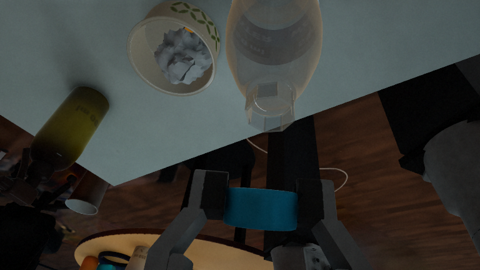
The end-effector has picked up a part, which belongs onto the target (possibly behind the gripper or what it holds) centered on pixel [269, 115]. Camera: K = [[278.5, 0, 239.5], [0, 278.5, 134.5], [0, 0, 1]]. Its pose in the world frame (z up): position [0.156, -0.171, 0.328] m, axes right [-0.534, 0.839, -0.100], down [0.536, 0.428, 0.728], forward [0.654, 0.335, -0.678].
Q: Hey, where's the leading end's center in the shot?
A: (261, 190)
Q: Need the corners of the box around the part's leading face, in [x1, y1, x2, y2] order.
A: [225, 187, 297, 193]
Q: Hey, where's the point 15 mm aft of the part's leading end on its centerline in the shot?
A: (259, 226)
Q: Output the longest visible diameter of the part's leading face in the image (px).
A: 72 px
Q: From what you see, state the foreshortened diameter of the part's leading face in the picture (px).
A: 3 px
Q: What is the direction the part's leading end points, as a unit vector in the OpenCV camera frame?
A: [0.08, -0.97, 0.23]
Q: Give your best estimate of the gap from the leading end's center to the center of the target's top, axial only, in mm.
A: 37.0 mm
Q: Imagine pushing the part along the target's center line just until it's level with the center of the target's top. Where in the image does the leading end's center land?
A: (264, 129)
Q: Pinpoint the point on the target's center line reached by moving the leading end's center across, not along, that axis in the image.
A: (267, 177)
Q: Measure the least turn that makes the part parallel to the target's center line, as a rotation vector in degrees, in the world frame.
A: [16, -25, 0]
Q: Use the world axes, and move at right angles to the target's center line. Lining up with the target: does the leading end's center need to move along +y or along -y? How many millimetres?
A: -y, 3.9 mm
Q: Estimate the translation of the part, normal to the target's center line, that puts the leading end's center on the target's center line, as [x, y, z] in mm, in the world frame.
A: [-9.5, -3.9, 0.0]
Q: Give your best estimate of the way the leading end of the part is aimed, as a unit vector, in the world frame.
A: [-0.41, -0.27, -0.87]
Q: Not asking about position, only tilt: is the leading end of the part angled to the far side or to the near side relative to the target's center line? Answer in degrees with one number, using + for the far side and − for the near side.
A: -29
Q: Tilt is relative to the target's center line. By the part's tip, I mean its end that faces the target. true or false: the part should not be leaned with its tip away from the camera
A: false
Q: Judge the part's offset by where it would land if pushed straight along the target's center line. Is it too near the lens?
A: No
